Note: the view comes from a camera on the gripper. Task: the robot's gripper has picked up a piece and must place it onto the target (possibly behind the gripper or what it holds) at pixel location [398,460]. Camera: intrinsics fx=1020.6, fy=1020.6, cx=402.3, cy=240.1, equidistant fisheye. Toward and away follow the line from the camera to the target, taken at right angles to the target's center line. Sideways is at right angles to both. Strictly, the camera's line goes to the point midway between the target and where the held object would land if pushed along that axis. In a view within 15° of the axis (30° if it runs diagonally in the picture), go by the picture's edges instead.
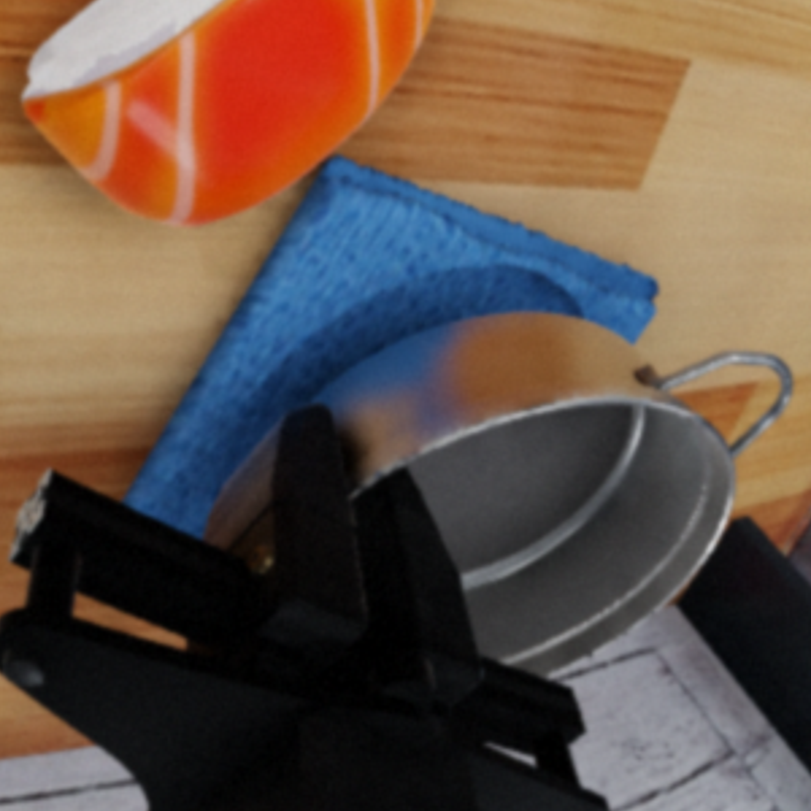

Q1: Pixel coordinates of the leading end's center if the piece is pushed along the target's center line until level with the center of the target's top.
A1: (438, 435)

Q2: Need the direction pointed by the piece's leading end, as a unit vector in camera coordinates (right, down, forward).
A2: [-0.28, -0.58, 0.77]

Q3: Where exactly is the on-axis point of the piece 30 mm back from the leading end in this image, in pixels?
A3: (509, 575)

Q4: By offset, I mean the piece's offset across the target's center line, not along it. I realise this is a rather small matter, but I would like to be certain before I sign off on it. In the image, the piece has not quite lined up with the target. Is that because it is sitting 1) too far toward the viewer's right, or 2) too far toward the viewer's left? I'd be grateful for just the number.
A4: 1

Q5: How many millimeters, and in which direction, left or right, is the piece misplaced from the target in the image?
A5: 11 mm, right

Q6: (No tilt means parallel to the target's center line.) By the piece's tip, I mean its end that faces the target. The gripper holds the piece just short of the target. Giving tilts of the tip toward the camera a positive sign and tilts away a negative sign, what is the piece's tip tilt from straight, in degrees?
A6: -4°

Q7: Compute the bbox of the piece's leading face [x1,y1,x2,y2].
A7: [259, 307, 646, 590]

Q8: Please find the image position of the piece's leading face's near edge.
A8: (386, 341)

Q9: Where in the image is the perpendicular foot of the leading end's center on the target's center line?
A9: (419, 493)

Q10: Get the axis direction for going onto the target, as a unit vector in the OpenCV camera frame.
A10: [-0.44, -0.55, 0.71]

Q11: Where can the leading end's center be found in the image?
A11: (461, 467)

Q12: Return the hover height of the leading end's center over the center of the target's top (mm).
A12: 11 mm

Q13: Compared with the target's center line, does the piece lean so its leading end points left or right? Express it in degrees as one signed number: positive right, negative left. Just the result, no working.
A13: +9

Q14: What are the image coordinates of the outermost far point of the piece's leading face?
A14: (517, 558)

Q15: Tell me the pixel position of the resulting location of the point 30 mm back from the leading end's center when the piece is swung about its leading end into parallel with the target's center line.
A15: (532, 568)

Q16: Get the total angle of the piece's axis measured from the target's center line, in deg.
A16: 10°
